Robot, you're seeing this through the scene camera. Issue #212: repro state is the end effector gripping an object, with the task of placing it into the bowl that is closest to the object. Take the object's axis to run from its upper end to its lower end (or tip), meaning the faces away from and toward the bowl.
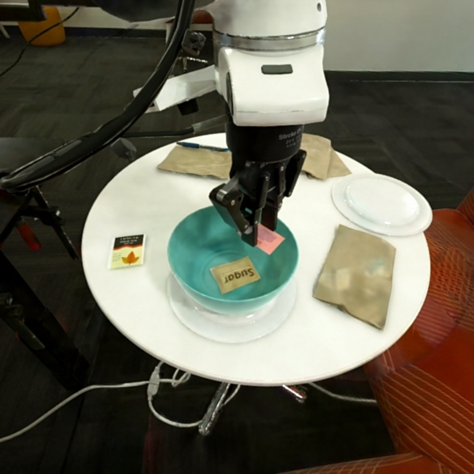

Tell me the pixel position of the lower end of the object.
(259, 237)

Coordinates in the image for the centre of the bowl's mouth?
(233, 245)

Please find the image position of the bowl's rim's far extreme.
(238, 203)

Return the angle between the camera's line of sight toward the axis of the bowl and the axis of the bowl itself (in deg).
42 deg

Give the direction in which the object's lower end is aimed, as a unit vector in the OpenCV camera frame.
[-0.03, 0.69, 0.72]

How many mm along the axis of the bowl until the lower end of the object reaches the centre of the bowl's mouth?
9.9 mm

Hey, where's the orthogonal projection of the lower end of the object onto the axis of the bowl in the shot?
(233, 240)

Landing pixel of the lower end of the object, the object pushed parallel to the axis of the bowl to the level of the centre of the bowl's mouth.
(258, 242)

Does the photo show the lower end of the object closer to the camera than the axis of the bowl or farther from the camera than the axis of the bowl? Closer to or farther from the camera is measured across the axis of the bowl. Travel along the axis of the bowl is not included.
Farther

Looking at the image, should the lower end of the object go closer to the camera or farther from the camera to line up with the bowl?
Closer

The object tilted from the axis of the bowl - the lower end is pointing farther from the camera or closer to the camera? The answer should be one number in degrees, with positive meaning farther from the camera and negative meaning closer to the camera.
0

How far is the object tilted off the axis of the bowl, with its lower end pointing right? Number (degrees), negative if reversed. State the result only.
0

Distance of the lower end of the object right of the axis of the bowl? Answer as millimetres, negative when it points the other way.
32.8

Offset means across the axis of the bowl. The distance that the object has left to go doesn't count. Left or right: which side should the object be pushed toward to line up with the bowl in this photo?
left
